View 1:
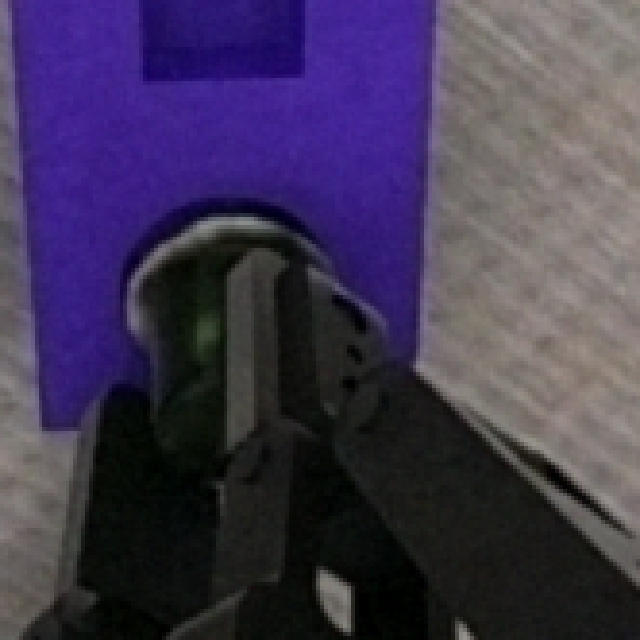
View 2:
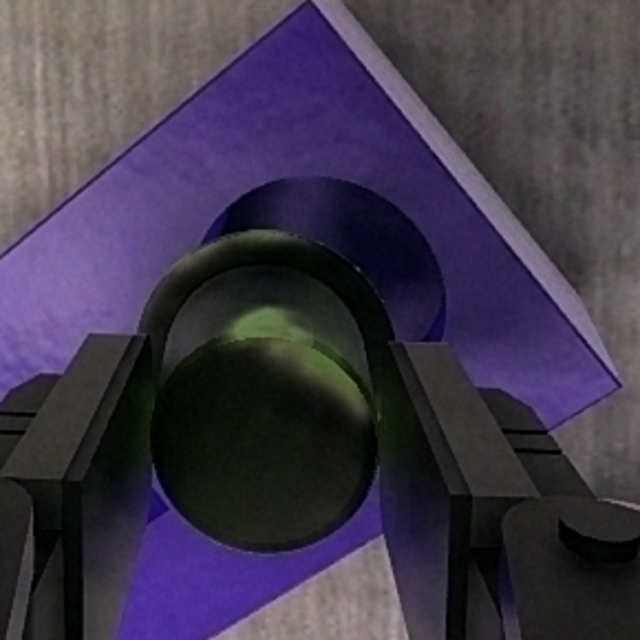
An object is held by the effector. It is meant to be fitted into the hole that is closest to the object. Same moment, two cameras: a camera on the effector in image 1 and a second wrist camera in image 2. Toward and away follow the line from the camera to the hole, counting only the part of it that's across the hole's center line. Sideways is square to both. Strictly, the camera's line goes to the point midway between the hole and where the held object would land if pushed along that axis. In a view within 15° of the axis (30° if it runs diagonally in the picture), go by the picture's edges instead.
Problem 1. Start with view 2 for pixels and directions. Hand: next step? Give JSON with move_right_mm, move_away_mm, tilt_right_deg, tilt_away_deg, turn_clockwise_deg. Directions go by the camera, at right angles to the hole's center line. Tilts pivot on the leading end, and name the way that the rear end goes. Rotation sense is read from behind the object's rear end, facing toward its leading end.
{"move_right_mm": 2.9, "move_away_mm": -5.3, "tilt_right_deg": -8, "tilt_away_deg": 7, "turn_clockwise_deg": 0}
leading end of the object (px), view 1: [233, 301]
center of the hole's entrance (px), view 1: [225, 293]
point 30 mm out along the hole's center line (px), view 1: [242, 395]
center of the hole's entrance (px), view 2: [313, 302]
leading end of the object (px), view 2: [264, 357]
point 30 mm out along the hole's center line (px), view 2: [278, 385]
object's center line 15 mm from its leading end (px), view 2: [264, 399]
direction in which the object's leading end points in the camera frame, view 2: [0.06, -0.07, 1.00]
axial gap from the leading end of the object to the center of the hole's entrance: 13 mm
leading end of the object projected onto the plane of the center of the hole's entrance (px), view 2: [281, 324]
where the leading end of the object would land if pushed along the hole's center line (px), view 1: [226, 262]
